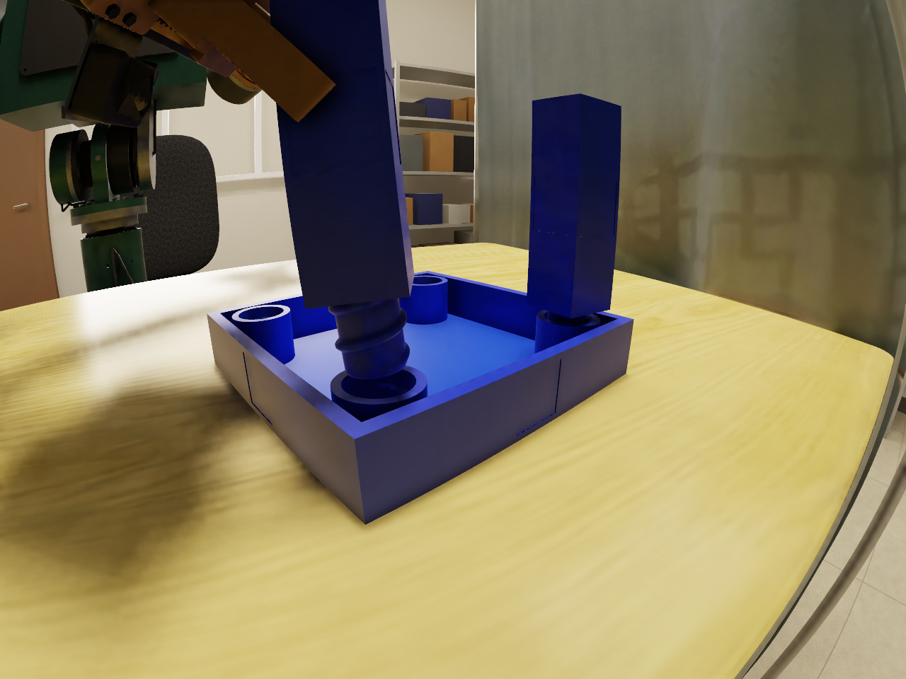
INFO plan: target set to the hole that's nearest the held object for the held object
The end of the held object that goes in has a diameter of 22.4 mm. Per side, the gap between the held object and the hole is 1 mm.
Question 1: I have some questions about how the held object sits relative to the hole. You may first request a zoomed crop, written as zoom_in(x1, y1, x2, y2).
zoom_in(200, 50, 630, 480)
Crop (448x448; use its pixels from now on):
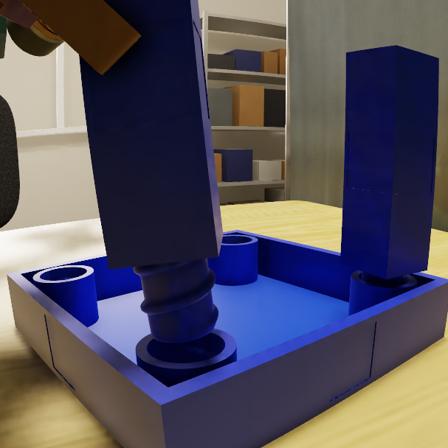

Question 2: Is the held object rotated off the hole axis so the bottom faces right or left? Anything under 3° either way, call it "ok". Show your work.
Bottom at (184, 329)
50 mm back along its center line: (159, 164)
If it were straight, that would be at (177, 162)
The difference has a component of 18.4 px left
At about 3.58 px/mm, that's 18.4 / 3.58 = 5.1 mm
Its top leans asin(5.1 / 50) = 6° that way, so its bottom points right
Answer: right

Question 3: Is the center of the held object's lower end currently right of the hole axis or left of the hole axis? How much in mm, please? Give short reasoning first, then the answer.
Bottom at (184, 329), hole at (185, 345)
Gap along the axis ≈ 5.4 mm
Pushed straight in, it lands at (185, 345)
Its miss has a component of 0.9 px left
Scale that way ≈ 3.22 px/mm
Offset = 0.9 / 3.22 = 0.3 mm
Answer: 0.3 mm left

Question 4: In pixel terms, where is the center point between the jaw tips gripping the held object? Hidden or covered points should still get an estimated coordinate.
(134, 65)

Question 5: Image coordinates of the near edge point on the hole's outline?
(187, 363)

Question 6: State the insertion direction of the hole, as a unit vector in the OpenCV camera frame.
[-0.01, 0.94, 0.33]
